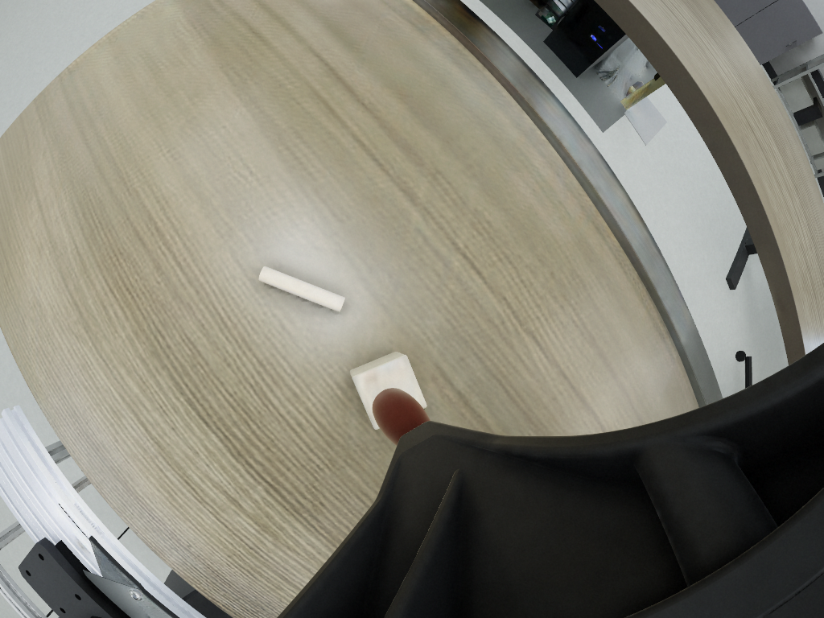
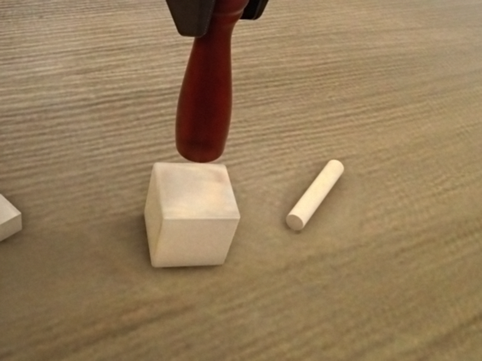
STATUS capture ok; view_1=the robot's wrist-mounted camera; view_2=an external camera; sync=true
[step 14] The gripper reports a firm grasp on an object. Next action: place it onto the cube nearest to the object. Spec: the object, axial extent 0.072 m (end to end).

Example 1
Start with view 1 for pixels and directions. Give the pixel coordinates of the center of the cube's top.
(390, 393)
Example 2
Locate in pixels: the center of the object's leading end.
(391, 406)
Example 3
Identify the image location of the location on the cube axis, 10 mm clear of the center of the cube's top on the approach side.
(394, 397)
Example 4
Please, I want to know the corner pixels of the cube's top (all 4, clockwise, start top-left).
(351, 377), (407, 354), (428, 407), (375, 431)
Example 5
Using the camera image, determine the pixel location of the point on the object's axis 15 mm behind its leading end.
(400, 417)
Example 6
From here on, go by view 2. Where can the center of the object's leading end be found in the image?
(200, 146)
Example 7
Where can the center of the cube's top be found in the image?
(196, 187)
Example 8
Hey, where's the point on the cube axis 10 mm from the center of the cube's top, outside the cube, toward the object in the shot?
(201, 168)
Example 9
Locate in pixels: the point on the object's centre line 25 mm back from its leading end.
(205, 92)
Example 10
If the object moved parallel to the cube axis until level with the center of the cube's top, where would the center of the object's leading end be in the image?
(191, 181)
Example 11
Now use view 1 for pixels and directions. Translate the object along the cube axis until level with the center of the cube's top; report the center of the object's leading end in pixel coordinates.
(385, 398)
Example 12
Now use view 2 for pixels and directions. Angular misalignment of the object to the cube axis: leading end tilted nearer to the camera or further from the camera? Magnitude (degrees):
4 degrees further
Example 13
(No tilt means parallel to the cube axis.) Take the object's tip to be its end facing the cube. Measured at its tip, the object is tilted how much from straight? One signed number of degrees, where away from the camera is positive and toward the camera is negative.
+4°
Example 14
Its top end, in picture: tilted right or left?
left
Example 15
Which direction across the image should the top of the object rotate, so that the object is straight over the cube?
Right
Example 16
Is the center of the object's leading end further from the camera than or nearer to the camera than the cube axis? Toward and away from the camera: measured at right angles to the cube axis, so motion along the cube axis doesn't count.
Further
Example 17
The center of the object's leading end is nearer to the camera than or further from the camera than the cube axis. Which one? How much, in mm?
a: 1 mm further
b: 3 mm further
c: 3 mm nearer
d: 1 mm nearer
b
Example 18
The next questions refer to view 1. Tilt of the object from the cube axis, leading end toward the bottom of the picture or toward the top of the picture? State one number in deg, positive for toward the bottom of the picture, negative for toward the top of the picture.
-5
